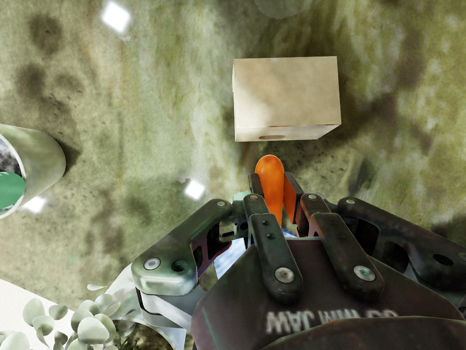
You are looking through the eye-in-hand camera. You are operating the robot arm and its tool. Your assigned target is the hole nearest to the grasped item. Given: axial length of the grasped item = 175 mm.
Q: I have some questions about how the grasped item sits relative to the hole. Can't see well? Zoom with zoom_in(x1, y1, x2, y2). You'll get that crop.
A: zoom_in(200, 100, 330, 230)
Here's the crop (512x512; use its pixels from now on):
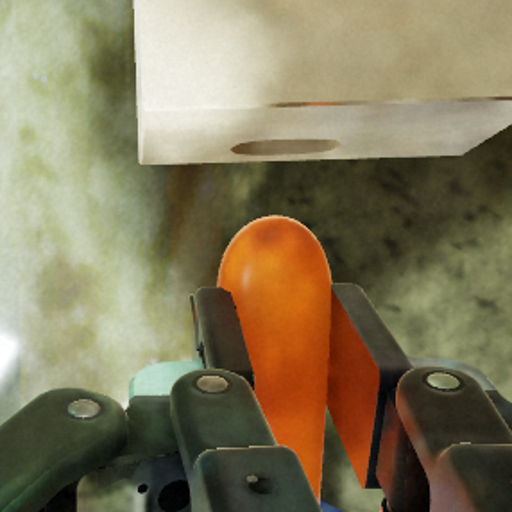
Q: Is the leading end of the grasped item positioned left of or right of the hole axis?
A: Left
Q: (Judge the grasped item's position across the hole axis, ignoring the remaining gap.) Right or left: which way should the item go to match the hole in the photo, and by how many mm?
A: Right, 2.9 mm
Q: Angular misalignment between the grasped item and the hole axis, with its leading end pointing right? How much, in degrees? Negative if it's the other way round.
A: 0
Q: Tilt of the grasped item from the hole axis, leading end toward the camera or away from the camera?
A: Toward
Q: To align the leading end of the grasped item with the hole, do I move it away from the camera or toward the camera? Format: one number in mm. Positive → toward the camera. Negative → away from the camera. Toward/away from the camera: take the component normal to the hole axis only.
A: -12.4
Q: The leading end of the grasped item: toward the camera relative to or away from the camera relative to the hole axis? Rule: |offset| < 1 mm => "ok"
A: Toward
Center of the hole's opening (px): (285, 147)
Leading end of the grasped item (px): (273, 215)
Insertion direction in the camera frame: [-0.03, -1.00, 0.08]
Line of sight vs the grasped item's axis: 86°
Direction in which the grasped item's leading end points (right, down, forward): [-0.04, -1.00, -0.01]
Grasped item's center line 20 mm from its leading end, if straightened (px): (277, 321)
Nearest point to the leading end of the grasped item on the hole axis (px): (288, 224)
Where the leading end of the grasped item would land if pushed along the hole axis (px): (269, 133)
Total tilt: 5°
